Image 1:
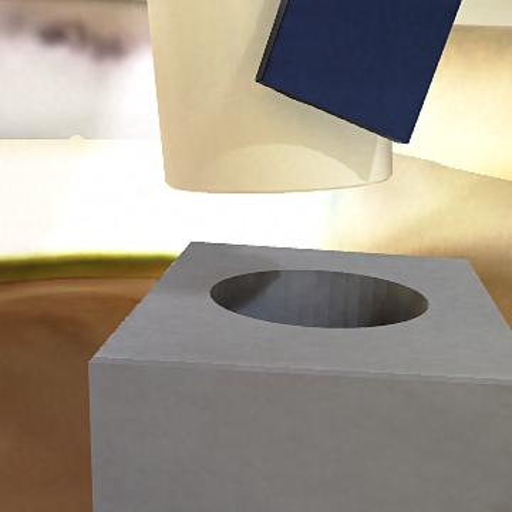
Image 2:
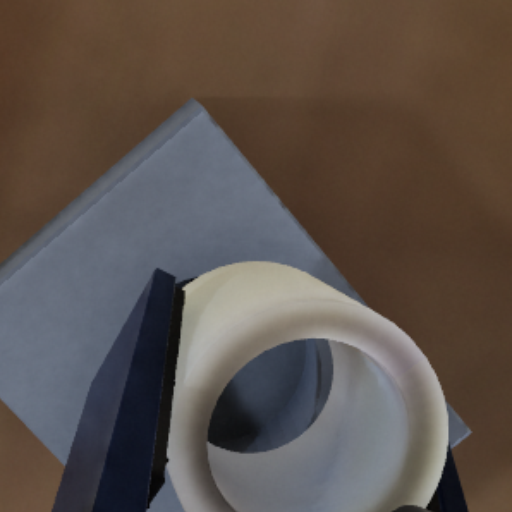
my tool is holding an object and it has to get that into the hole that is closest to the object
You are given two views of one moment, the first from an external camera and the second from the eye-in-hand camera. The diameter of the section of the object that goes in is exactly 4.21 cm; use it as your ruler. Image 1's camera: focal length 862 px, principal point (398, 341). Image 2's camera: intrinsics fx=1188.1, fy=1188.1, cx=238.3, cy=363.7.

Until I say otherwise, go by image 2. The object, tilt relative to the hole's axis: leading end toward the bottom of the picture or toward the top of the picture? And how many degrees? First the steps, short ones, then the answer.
Leading end at (253, 373)
30 mm back along its center line: (287, 412)
If it were straight, that would be at (270, 421)
The difference has a component of 8.1 px toward the top of the picture
At about 5.94 px/mm, that's 8.1 / 5.94 = 1.4 mm
Its rear end leans asin(1.4 / 30) = 3° that way, so its leading end points toward the bottom of the picture
Answer: Down, 3°
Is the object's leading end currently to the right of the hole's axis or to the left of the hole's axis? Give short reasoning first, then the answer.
Leading end at (253, 373), hole at (217, 379)
Gap along the axis ≈ 22.4 mm
Pushed straight in, it lands at (243, 345)
Its miss has a component of 26.1 px right
Scale that way ≈ 4.88 px/mm
Offset = 26.1 / 4.88 = 5.3 mm
Answer: Right
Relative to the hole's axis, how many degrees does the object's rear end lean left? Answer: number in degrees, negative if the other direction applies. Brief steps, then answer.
Leading end at (253, 373)
30 mm back along its center line: (287, 412)
If it were straight, that would be at (270, 421)
The difference has a component of 17.2 px right
At about 6.17 px/mm, that's 17.2 / 6.17 = 2.8 mm
Its rear end leans asin(2.8 / 30) = 5° that way, so its leading end points left
Answer: -5
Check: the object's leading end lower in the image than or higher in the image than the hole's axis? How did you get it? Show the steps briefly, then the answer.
Leading end at (253, 373), hole at (217, 379)
Gap along the axis ≈ 22.4 mm
Pushed straight in, it lands at (243, 345)
Its miss has a component of 33.3 px toward the top of the picture
Scale that way ≈ 4.74 px/mm
Offset = 33.3 / 4.74 = 7.0 mm
Answer: Higher
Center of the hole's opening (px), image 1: (320, 295)
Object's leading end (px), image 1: (280, 180)
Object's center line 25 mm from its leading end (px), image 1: (272, 39)
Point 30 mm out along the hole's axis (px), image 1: (329, 141)
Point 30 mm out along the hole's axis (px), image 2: (227, 422)
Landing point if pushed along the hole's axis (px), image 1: (276, 295)
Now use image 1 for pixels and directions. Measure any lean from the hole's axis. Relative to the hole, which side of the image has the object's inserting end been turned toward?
Right
